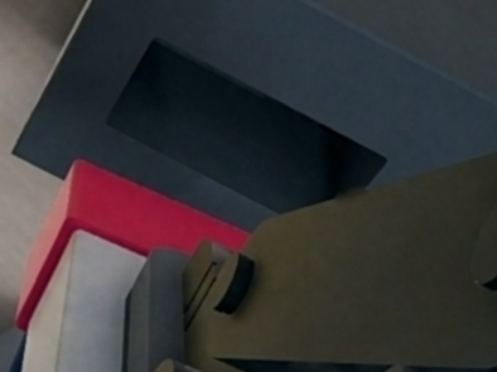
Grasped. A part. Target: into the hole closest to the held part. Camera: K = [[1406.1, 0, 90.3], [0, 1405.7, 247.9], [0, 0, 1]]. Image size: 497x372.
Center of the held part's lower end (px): (172, 261)
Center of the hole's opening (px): (243, 140)
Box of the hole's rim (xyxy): [103, 35, 389, 237]
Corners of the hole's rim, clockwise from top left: (154, 35), (389, 159), (324, 237), (103, 123)
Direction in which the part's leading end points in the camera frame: [0.04, -0.41, 0.91]
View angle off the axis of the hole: 39°
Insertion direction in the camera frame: [0.26, -0.66, 0.70]
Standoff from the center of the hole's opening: 26.4 mm
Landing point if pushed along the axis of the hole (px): (209, 147)
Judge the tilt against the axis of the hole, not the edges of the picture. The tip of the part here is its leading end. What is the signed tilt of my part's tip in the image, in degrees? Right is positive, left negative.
-8°
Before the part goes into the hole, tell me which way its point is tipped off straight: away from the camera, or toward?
Away
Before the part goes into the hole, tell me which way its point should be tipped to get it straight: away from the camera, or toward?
Toward
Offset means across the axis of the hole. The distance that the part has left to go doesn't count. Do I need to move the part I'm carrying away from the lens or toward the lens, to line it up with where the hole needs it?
I need to move it toward the lens.
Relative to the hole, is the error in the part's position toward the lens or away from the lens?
Away from the lens
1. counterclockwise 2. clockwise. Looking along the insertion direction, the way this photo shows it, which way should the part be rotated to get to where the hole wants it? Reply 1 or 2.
2
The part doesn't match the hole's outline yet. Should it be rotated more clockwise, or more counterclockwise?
It should be rotated more clockwise.
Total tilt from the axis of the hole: 23°
